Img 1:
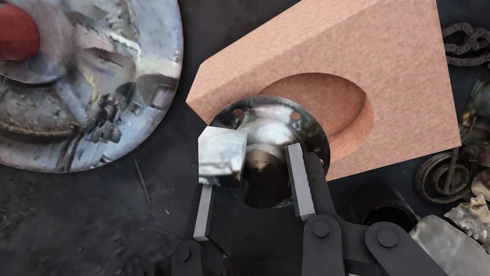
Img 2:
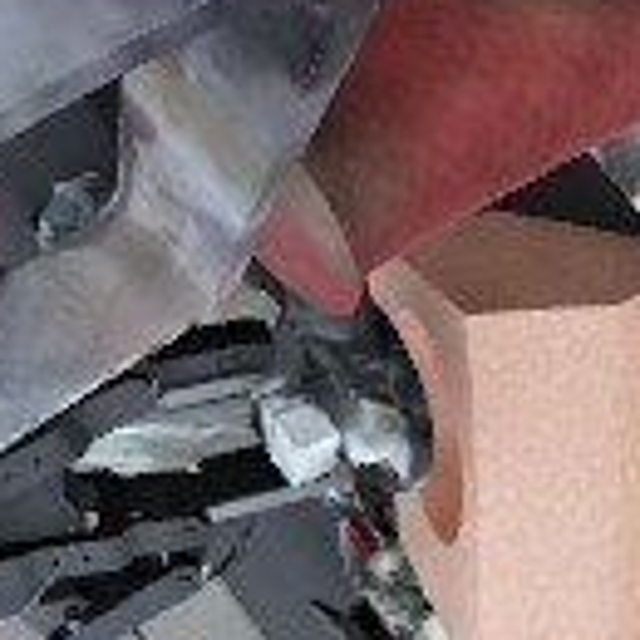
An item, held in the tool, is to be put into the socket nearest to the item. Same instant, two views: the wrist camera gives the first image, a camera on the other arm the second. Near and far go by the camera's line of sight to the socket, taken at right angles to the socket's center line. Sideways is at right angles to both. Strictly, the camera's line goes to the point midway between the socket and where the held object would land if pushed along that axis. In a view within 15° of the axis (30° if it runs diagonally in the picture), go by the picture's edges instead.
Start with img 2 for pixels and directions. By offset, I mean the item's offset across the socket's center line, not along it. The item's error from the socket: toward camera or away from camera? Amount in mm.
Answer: Toward camera, 16.6 mm.

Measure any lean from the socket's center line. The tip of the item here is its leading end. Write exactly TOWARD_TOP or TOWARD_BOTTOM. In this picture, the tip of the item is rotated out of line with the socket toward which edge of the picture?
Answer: TOWARD_TOP

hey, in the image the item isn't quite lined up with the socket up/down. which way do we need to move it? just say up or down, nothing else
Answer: down

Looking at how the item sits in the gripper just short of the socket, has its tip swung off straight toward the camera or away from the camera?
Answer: Its tip has swung 14° away from the camera.

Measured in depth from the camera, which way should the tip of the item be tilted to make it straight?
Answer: Toward the camera
